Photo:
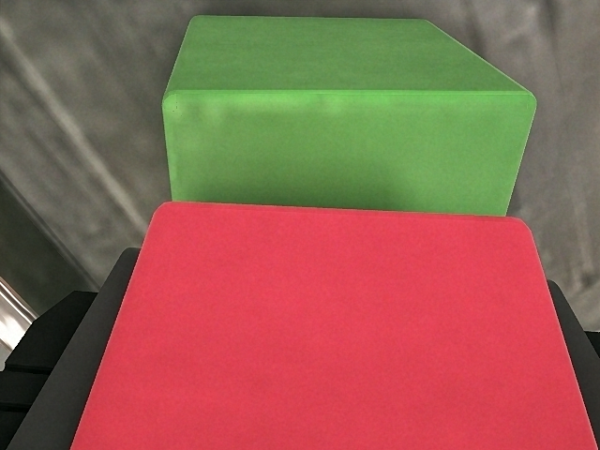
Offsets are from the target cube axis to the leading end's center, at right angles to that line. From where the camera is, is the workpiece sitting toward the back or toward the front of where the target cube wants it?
front
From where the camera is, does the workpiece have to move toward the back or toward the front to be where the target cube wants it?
back
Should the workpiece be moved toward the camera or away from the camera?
away from the camera
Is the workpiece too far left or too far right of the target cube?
left
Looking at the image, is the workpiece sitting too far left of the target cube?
Yes
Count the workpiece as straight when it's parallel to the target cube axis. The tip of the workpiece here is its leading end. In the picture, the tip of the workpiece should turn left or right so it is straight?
left
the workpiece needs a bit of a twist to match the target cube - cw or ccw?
cw
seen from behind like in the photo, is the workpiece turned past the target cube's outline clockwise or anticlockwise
anticlockwise
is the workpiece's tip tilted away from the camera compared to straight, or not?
no
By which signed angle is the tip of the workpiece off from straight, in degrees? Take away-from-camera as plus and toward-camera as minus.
-12.4°
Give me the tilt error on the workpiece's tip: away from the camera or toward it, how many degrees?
Toward the camera, 12.4°
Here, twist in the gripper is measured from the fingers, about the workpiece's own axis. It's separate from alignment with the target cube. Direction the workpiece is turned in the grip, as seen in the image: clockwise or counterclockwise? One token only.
counterclockwise
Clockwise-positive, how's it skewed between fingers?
-2.2°
